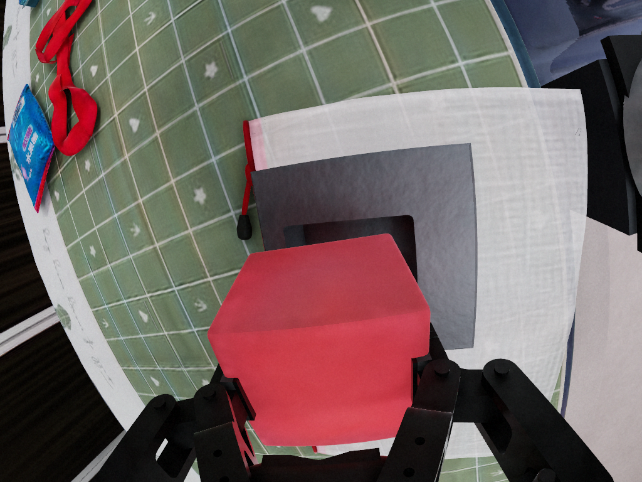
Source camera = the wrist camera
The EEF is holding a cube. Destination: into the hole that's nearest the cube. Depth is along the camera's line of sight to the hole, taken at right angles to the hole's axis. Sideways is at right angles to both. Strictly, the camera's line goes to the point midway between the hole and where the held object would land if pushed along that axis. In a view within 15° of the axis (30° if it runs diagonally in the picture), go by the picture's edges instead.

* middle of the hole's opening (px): (352, 282)
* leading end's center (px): (328, 301)
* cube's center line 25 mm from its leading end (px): (329, 330)
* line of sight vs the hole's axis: 25°
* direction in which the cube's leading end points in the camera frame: [0.02, -0.38, 0.93]
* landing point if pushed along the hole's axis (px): (339, 282)

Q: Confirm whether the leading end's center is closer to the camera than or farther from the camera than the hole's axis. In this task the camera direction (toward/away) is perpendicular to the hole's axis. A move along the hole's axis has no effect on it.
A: farther

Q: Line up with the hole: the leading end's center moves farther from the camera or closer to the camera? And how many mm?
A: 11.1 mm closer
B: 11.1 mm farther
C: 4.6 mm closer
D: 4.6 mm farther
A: C

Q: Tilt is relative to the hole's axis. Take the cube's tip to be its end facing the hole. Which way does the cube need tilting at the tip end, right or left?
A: Right

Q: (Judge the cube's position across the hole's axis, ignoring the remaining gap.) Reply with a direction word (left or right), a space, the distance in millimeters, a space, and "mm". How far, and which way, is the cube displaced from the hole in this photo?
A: left 7.2 mm

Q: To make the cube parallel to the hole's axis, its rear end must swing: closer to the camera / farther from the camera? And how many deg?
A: 0°
